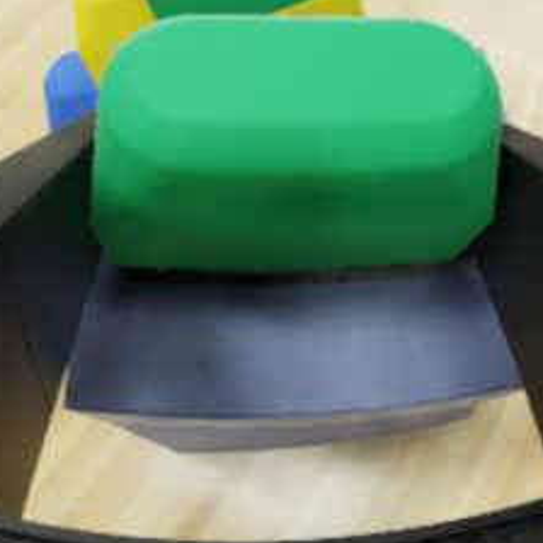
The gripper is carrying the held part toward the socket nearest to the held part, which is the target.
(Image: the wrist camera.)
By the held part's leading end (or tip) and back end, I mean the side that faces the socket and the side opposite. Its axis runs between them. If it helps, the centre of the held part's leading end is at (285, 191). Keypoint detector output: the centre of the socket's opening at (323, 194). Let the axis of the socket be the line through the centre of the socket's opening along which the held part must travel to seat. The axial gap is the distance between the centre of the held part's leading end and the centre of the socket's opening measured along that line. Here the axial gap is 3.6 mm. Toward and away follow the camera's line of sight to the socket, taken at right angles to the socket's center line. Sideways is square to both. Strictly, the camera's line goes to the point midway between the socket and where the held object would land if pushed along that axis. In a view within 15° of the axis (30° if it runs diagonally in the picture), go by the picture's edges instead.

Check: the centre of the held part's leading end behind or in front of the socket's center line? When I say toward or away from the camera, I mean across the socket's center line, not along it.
in front
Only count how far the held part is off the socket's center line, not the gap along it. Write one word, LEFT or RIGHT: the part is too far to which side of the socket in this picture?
LEFT
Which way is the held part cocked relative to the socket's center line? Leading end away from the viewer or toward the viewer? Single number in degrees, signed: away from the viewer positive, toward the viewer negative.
1
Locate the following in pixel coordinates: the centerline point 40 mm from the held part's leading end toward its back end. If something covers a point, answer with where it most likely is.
(312, 68)
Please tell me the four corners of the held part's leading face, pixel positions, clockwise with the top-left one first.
(127, 118), (429, 119), (456, 259), (109, 264)
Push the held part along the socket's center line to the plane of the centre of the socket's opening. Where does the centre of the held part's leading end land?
(283, 199)
